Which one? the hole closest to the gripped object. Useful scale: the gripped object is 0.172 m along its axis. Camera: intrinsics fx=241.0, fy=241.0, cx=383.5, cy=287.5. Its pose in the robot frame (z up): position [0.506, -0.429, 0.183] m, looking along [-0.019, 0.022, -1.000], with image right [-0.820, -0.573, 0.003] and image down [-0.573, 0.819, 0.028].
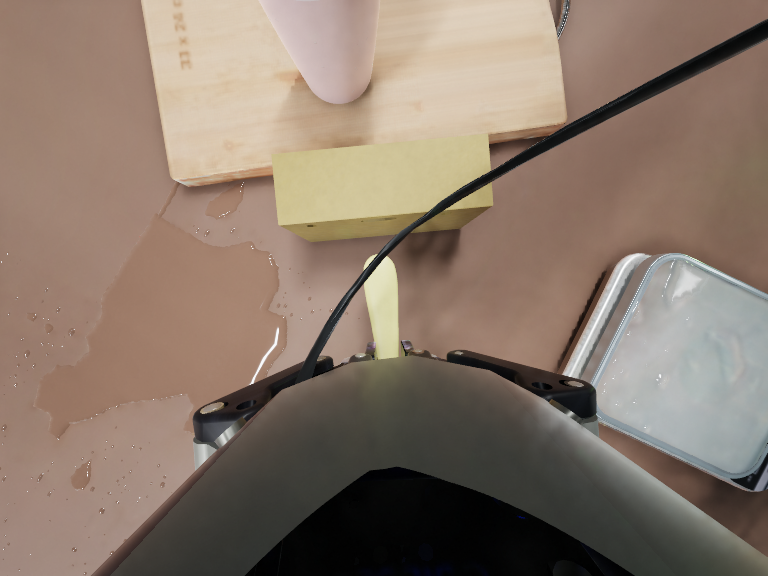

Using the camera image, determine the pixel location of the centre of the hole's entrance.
(378, 219)
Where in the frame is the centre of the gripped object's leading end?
(377, 254)
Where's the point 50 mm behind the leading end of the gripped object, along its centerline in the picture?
(384, 327)
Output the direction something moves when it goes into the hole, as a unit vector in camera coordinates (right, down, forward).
[-0.09, -1.00, -0.03]
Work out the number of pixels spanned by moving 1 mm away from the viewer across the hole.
0.4
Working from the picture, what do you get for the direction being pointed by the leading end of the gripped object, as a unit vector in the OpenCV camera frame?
[-0.09, -1.00, -0.01]
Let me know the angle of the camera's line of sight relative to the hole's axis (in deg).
76°
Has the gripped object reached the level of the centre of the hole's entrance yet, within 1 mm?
No
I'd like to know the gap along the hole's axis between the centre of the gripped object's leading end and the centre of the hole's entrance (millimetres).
22.0 mm
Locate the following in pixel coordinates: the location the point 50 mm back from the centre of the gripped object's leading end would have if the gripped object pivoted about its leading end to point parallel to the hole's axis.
(384, 326)
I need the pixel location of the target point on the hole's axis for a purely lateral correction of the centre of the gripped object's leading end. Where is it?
(381, 253)
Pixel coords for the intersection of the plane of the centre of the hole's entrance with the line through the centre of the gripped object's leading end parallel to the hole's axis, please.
(374, 221)
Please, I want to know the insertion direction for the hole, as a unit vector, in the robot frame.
[0.64, -0.77, 0.00]
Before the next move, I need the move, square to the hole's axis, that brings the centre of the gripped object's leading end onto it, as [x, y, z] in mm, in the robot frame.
[-2.1, -1.8, 4.6]
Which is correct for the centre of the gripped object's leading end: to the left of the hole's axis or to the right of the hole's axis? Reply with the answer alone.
Left
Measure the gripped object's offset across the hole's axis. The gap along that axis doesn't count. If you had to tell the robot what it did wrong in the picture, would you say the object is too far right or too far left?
I'd say it's too far left.
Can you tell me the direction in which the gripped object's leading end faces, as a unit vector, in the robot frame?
[0.65, -0.76, -0.02]
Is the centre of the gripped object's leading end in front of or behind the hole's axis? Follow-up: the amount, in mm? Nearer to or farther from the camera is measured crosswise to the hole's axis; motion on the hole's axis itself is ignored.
Hard to tell from this view: somewhere between 4.0 mm in front and 7.0 mm behind. I'd look again from closer, or from another side.
